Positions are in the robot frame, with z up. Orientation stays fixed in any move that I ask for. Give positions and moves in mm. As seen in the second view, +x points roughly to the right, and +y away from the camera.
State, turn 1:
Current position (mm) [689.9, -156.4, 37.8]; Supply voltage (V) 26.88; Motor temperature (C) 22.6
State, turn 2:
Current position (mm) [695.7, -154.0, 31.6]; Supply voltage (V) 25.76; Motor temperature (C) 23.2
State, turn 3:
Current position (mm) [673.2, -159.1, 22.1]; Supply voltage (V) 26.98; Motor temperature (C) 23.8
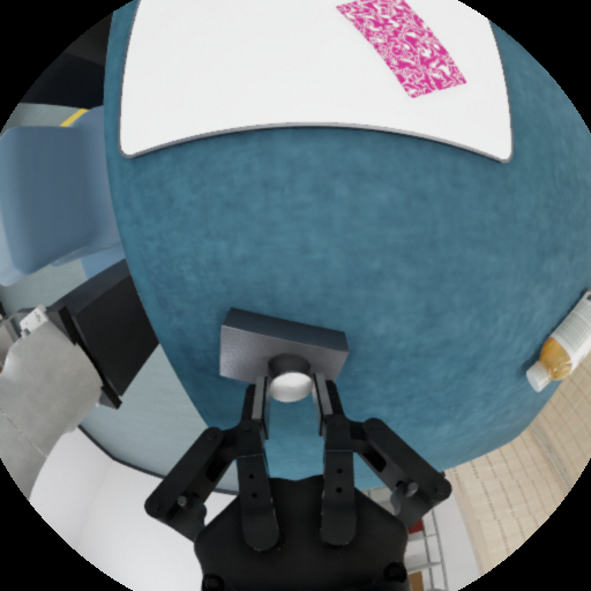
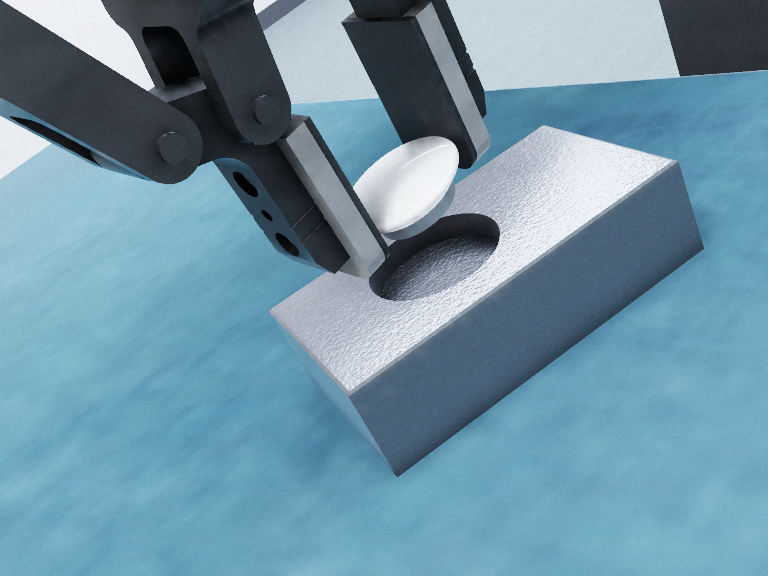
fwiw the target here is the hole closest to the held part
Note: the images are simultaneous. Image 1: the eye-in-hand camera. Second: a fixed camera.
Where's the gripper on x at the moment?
673.2 mm
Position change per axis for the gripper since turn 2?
[-22.5, -5.1, -9.5]
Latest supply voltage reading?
26.98 V
